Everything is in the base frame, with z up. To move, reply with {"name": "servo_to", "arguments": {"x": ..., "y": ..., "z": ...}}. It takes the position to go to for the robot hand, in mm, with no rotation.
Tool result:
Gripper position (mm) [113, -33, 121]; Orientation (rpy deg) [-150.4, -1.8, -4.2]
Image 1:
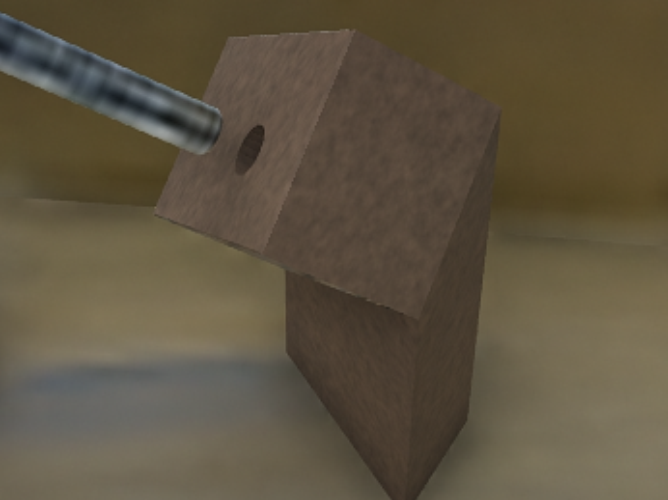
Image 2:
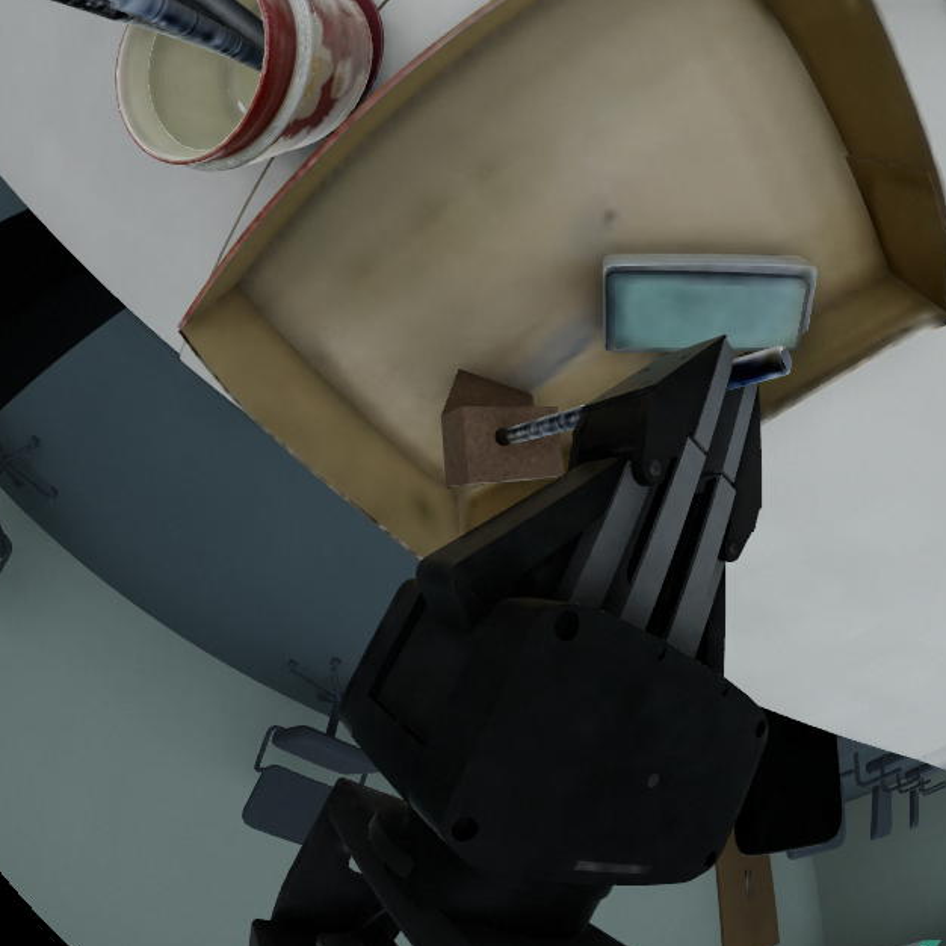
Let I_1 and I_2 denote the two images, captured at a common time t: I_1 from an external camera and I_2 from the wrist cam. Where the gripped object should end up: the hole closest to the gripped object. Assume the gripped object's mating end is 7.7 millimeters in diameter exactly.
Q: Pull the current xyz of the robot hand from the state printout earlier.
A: [113, -33, 121]
